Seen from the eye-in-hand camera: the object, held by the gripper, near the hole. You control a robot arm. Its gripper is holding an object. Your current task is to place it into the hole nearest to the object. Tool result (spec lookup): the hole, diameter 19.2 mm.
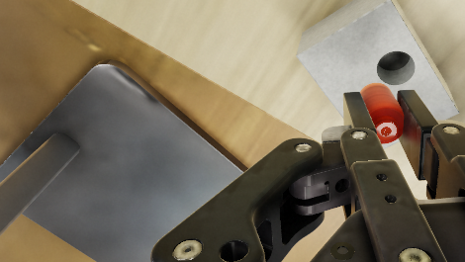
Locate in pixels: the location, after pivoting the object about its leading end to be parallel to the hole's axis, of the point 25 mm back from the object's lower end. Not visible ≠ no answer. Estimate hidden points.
(378, 128)

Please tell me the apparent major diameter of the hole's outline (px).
39 px

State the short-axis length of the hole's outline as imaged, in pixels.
34 px

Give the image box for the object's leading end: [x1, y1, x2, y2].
[357, 82, 392, 112]

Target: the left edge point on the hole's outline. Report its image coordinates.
(376, 71)

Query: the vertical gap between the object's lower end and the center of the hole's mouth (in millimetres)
24 mm

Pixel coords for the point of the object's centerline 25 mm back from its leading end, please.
(384, 127)

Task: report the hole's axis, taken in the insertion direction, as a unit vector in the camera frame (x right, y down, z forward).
[0.07, -0.49, 0.87]

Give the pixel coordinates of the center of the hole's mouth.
(395, 68)

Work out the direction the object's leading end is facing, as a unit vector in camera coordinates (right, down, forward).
[-0.03, -0.47, 0.88]

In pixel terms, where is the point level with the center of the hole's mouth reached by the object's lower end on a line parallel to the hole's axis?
(372, 74)

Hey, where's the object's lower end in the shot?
(374, 97)

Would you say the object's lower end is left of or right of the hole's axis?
Left

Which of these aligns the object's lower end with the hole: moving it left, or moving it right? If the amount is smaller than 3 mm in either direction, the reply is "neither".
Right

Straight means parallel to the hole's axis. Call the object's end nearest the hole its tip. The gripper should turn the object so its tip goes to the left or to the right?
So the tip goes to the right.
